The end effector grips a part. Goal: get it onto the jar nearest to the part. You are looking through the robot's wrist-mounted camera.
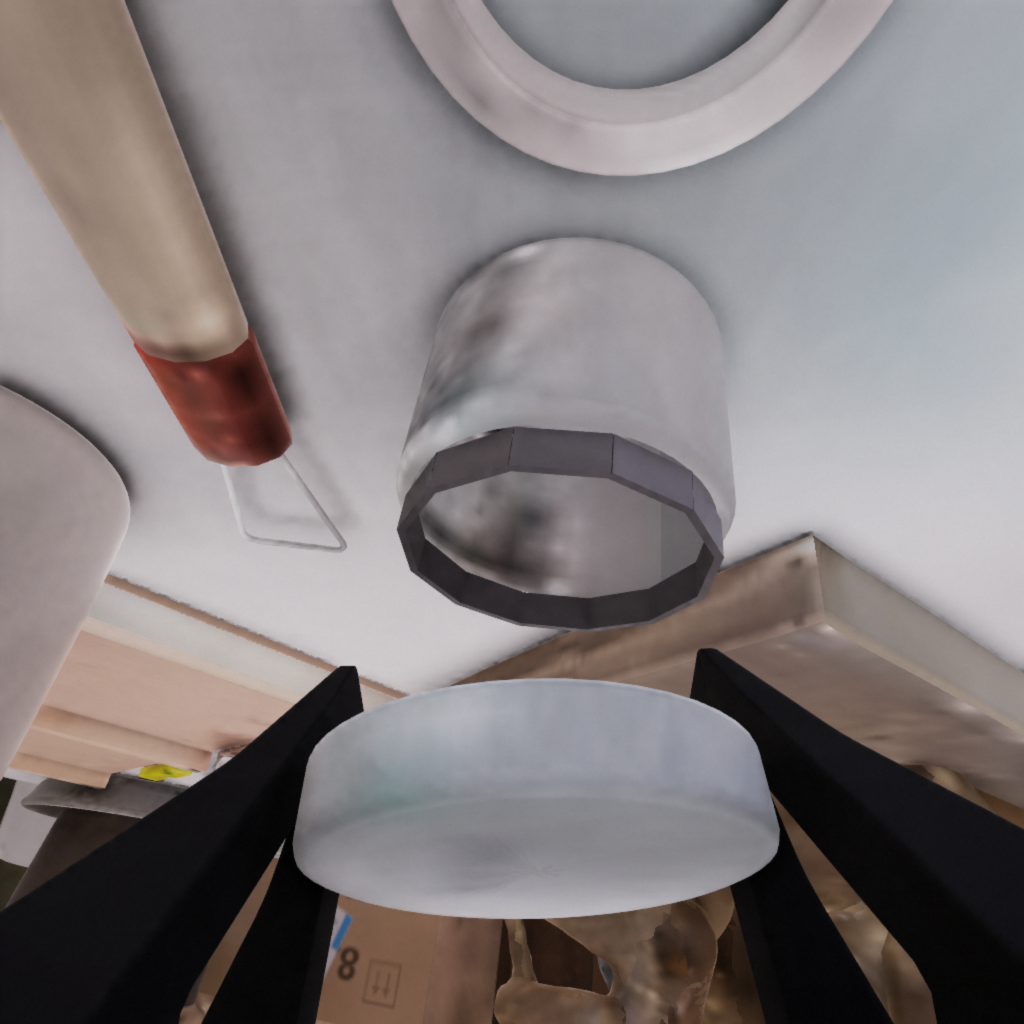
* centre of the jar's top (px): (555, 564)
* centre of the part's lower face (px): (532, 784)
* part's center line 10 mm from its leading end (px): (535, 864)
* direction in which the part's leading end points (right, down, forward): [-0.02, -0.74, 0.68]
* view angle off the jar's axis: 60.3°
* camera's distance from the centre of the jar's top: 11.0 cm
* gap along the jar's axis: 35.5 mm
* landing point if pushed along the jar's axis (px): (554, 562)
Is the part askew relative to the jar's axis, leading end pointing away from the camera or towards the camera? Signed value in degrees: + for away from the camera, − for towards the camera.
8.5
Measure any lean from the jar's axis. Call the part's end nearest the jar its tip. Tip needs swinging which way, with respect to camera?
Toward the camera.
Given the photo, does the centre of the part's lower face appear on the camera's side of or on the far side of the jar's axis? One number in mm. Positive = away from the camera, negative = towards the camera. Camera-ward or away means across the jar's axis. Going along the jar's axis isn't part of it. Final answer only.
-0.7
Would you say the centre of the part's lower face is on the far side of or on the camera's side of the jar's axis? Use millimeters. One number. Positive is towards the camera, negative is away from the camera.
0.7
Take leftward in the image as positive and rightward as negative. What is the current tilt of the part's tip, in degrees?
7.9°
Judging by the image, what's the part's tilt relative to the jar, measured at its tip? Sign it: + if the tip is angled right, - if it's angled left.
-7.9°
